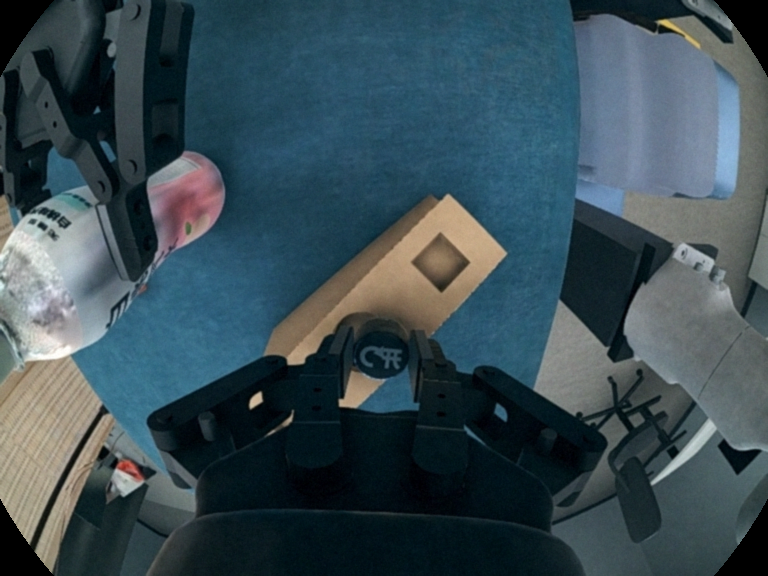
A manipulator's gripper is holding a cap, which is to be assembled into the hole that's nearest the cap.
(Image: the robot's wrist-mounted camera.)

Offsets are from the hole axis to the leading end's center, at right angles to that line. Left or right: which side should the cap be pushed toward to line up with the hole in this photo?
left
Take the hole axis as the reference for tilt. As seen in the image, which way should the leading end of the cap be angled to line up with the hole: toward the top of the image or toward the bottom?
bottom
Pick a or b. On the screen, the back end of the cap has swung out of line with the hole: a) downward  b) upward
a
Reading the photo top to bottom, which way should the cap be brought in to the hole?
Toward the bottom
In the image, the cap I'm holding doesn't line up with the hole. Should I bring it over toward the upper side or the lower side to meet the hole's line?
lower
